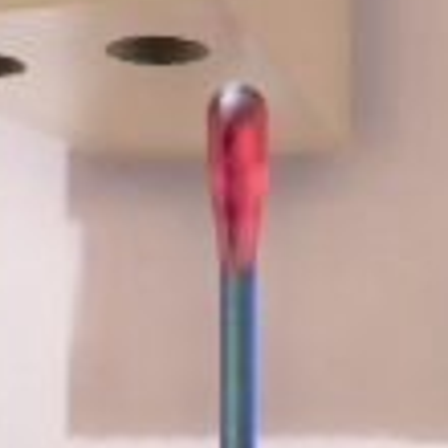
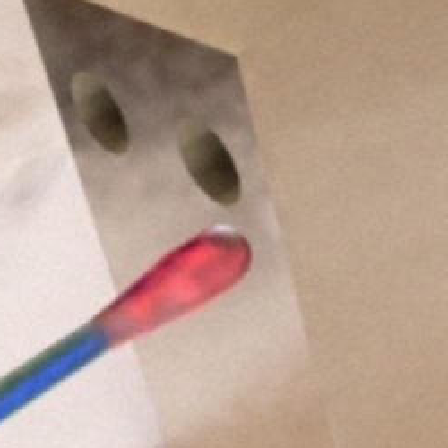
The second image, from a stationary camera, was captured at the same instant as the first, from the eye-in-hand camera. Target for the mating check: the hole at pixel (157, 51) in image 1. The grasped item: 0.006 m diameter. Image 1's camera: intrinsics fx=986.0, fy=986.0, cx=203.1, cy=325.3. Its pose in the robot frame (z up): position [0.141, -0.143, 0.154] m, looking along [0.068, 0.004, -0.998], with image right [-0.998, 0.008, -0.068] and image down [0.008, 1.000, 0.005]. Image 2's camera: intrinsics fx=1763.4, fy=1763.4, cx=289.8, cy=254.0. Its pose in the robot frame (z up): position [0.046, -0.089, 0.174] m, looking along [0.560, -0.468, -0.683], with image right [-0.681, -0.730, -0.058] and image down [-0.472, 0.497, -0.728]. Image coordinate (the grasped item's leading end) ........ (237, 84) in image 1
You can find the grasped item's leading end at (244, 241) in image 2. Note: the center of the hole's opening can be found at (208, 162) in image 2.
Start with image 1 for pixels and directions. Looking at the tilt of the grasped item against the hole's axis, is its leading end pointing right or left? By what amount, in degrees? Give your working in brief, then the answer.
Leading end at (237, 84)
30 mm back along its center line: (237, 396)
If it were straight, that would be at (235, 396)
The difference has a component of 1.8 px right
At about 10.39 px/mm, that's 1.8 / 10.39 = 0.2 mm
Its rear end leans asin(0.2 / 30) = 0° that way
=> 0°

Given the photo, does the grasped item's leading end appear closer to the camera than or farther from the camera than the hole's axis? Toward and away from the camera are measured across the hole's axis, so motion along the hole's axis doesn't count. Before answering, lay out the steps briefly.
Image 1: leading end at (237, 84), hole at (157, 51)
Image 2: leading end at (244, 241), hole at (208, 162)
Let g be the gap along the axis, d the offset away from image 1's camera, and s the offset to the right in image 1
s ≈ 7.6 mm
In image 1 it looks 2.9 mm out along the axis: 0.96 g + 0.26 d - 0.01 s = 2.9
In image 2 it looks 8.3 mm across the axis (down is positive): 0.64 d + 0.77 s = 8.3
Solving: g = 2.1 mm, d = 3.8 mm
=> farther
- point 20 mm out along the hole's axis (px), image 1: (155, 268)
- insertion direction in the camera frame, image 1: [0.01, -1.00, -0.01]
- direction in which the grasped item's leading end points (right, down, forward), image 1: [0.00, -1.00, 0.00]
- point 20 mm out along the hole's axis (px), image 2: (42, 263)
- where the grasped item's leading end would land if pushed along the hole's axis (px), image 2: (260, 230)
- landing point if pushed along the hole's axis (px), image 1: (237, 62)
